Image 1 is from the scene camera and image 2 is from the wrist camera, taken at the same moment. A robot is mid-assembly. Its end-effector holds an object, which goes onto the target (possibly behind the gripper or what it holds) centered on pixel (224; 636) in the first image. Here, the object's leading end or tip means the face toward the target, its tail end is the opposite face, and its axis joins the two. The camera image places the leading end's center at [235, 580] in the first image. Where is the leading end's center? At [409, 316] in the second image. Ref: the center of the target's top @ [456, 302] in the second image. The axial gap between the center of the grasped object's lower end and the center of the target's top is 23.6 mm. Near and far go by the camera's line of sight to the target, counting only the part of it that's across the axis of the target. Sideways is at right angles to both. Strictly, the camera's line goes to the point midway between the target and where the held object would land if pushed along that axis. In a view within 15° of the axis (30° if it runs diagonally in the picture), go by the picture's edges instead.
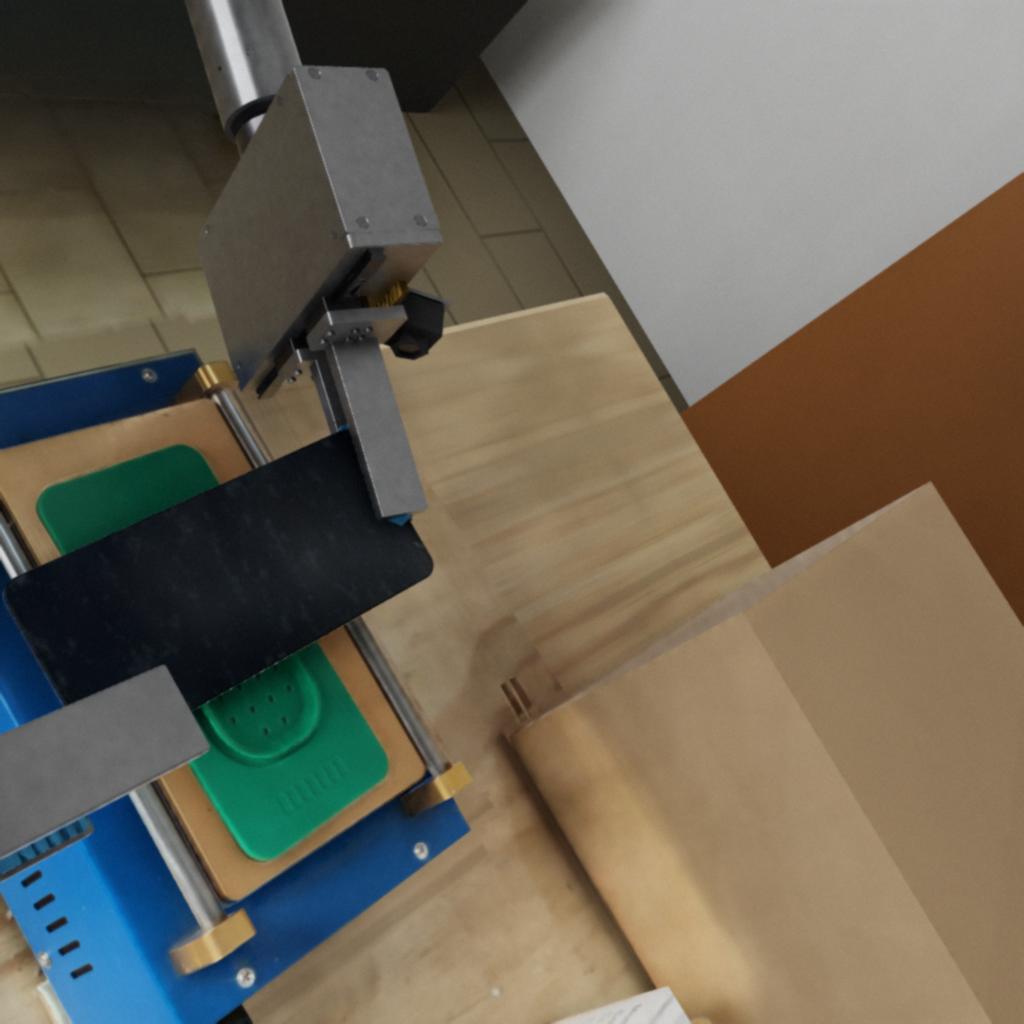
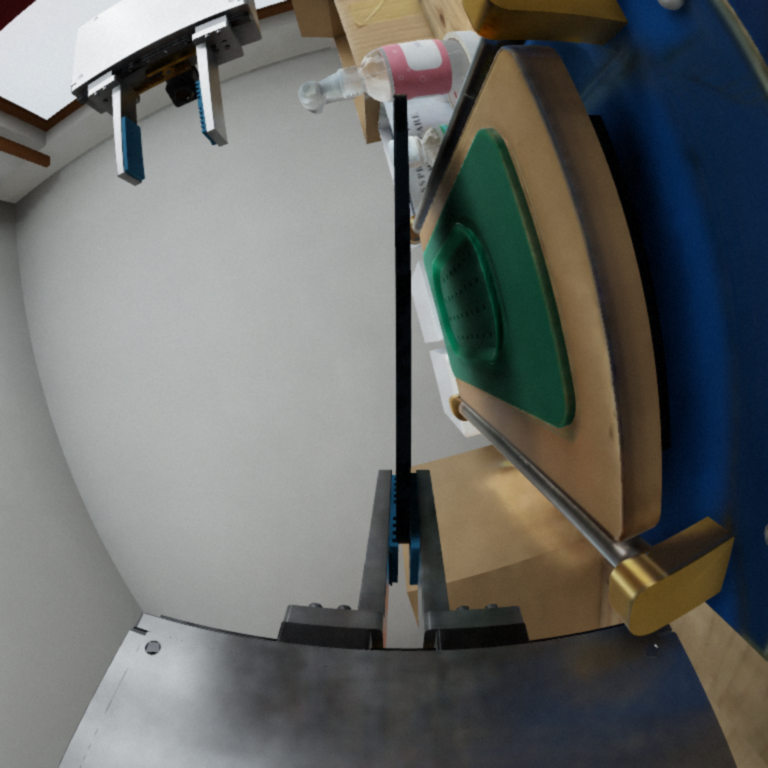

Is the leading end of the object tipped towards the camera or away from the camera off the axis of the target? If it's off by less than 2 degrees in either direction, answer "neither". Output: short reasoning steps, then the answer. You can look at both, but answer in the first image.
Leading end at [235, 580]
10 mm back along its center line: [242, 573]
If it were straight, that would be at [247, 569]
The difference has a component of 5.1 px towards the camera
At about 2.02 px/mm, that's 5.1 / 2.02 = 2.5 mm
Its tail end leans asin(2.5 / 10) = 14° that way, so its leading end points away from the camera
Answer: away
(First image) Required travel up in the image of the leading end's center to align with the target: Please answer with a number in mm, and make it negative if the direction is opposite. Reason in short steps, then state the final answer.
Leading end at [235, 580], target at [224, 636]
Gap along the axis ≈ 23.6 mm
Pushed straight on, it lands at [208, 603]
Its miss has a component of 35.8 px up in the image
Scale that way ≈ 2.44 px/mm
Offset = 35.8 / 2.44 = 14.7 mm
Answer: -14.7
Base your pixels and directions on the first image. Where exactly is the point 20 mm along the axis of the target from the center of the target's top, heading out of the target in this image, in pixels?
[247, 617]
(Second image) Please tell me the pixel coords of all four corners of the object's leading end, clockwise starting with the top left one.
[406, 86], [409, 551], [407, 478], [405, 168]
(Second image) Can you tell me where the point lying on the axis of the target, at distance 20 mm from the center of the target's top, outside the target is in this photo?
[413, 313]
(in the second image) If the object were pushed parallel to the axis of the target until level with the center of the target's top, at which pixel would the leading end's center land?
[464, 302]
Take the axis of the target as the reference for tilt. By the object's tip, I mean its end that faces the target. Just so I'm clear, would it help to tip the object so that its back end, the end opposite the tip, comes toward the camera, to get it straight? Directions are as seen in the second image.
Yes
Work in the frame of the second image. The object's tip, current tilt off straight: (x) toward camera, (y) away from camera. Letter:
x
